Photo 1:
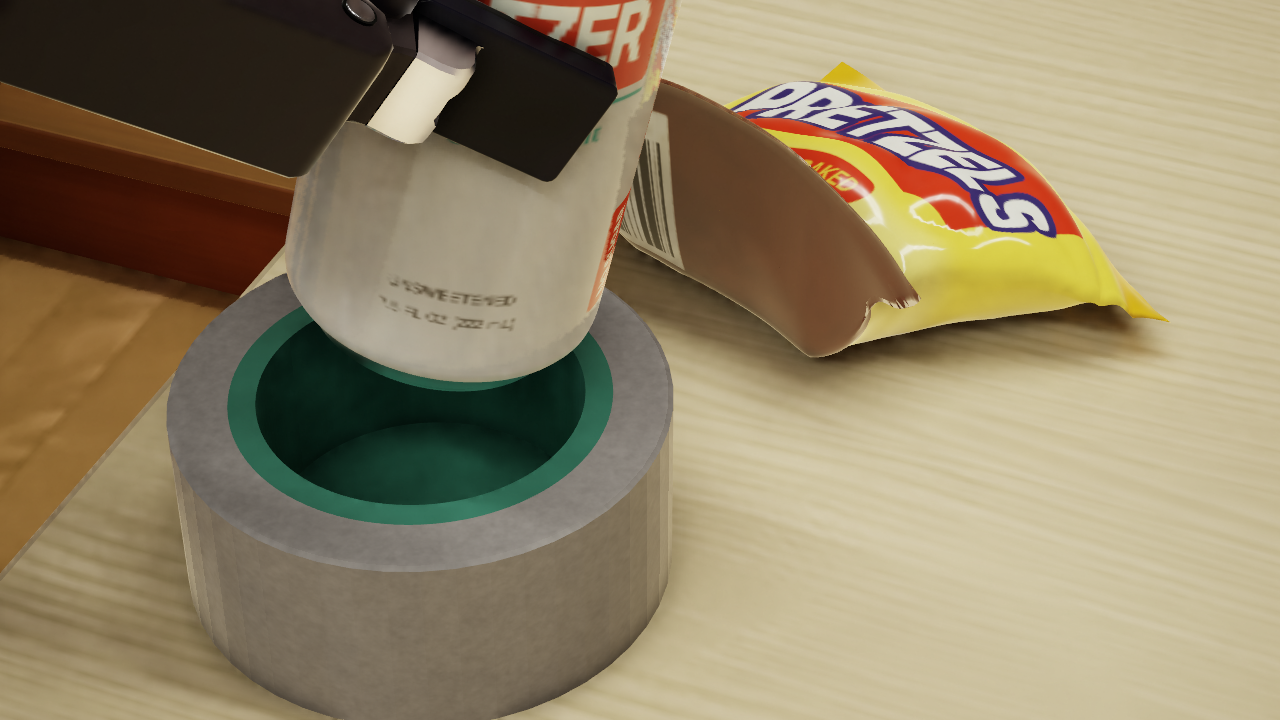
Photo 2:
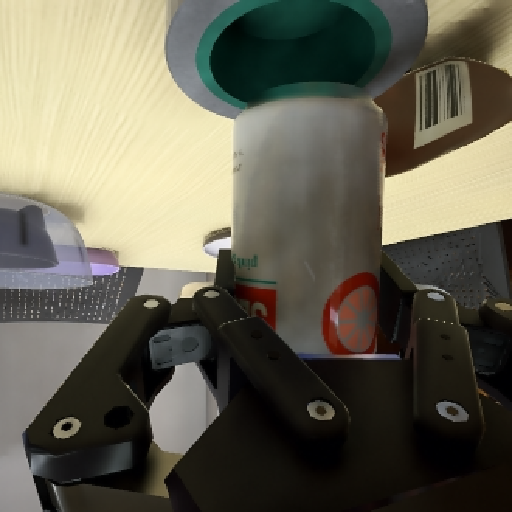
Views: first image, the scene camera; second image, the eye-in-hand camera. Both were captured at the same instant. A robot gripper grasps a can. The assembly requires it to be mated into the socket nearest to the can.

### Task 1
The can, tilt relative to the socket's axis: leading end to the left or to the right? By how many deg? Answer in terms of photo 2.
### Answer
3° right

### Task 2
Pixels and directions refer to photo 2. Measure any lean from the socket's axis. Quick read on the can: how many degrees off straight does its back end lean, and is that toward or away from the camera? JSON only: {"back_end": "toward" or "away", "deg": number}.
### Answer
{"back_end": "away", "deg": 12}

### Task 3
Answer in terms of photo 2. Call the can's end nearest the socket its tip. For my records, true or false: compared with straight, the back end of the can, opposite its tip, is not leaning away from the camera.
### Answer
False

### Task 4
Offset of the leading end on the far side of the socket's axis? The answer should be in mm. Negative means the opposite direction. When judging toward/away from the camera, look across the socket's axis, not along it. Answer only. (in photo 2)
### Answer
+4.8

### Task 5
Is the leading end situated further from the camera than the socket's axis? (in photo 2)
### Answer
Yes

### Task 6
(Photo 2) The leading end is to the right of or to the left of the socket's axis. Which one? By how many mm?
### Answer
6.1 mm right

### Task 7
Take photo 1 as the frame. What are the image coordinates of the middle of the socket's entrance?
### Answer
(420, 393)

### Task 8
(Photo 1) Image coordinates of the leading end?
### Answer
(434, 310)

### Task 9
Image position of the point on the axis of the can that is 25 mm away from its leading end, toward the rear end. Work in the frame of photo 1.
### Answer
(458, 202)

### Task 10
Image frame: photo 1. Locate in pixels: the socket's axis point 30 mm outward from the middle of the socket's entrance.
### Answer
(412, 264)

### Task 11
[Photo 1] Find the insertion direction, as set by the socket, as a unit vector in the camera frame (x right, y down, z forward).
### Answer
[0.00, 0.77, 0.64]

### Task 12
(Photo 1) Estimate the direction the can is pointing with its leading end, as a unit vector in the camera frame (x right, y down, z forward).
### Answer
[-0.22, 0.76, 0.62]

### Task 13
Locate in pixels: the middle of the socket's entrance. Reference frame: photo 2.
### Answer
(290, 64)

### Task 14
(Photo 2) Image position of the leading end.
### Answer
(307, 104)

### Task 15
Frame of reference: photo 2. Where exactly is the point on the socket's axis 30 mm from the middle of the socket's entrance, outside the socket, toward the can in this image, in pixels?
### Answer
(292, 140)

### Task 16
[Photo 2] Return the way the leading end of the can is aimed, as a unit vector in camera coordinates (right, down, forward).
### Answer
[0.01, -0.99, -0.11]

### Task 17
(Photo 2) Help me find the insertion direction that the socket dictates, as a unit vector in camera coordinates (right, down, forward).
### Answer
[0.00, -0.99, 0.11]

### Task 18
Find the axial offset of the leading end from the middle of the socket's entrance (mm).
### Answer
13.7

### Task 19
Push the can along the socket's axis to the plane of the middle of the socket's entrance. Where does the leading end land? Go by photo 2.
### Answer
(306, 70)

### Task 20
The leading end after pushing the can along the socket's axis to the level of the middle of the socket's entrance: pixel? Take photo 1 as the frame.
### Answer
(438, 367)

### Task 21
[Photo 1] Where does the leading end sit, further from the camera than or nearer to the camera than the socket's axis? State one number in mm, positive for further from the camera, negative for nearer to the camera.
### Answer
+6.9
